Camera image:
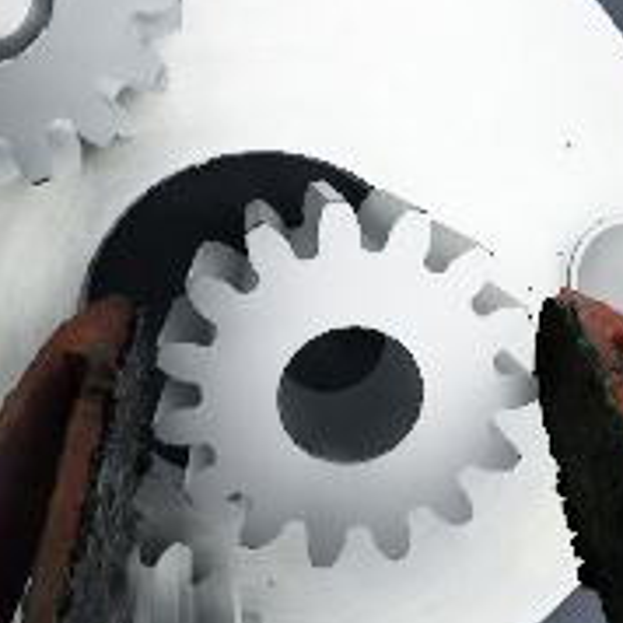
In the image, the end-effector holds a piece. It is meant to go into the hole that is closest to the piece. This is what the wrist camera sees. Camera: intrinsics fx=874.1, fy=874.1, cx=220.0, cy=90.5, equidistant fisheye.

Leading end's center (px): (329, 338)
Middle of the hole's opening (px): (262, 336)
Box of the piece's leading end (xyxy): [172, 180, 482, 481]
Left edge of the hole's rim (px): (77, 336)
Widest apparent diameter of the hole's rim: 364 px
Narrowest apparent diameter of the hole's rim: 346 px
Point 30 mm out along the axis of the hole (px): (286, 402)
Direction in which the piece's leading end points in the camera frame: [0.03, 0.03, 1.00]
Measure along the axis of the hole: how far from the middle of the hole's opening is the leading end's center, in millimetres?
Unclear when looking along the axis: roughly 0 to 7 mm. A side view would help.
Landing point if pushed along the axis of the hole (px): (324, 331)
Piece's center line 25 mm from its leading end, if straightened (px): (366, 392)
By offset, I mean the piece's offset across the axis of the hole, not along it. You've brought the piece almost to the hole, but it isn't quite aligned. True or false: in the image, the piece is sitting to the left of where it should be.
False
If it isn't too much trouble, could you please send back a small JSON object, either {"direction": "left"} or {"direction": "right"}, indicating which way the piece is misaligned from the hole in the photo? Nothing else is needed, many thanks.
{"direction": "right"}
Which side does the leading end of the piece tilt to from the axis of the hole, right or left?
Right
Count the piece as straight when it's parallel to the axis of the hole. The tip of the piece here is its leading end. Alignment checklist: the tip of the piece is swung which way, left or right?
right
